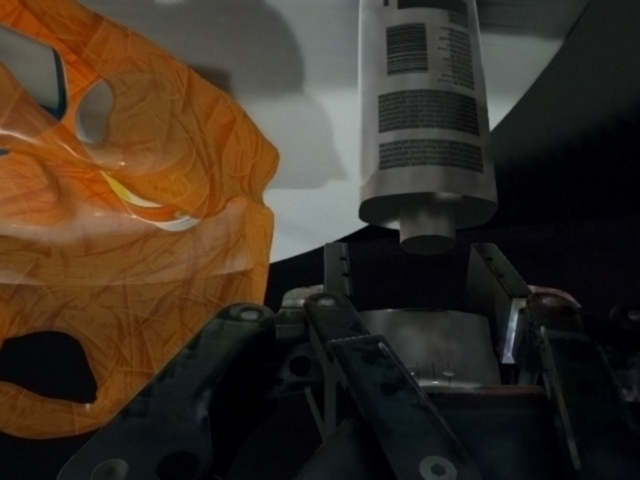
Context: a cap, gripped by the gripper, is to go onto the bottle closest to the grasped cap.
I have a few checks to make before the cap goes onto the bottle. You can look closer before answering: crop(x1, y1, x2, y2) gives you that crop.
crop(250, 150, 520, 420)
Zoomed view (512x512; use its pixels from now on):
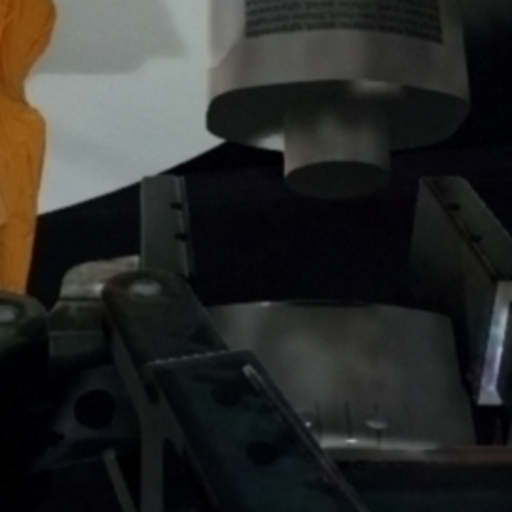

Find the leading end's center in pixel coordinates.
[309, 334]

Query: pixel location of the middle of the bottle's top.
[337, 180]

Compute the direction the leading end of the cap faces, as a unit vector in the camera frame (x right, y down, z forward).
[0.02, -0.87, 0.49]

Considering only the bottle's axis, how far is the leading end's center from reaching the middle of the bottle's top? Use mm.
27 mm

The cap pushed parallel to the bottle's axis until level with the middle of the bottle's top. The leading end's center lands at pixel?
[303, 181]

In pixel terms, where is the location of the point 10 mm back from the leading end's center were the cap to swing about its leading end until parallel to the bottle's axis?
[311, 396]

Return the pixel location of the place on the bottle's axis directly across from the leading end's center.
[345, 334]

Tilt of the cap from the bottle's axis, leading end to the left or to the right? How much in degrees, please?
2° left

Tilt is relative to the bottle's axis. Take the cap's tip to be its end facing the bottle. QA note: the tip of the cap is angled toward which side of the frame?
Left

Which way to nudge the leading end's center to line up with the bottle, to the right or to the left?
right

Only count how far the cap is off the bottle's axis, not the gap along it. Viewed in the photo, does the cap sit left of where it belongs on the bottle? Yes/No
Yes

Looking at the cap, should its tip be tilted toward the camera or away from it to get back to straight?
toward

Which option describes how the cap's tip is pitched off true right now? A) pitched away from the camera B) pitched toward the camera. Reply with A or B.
A
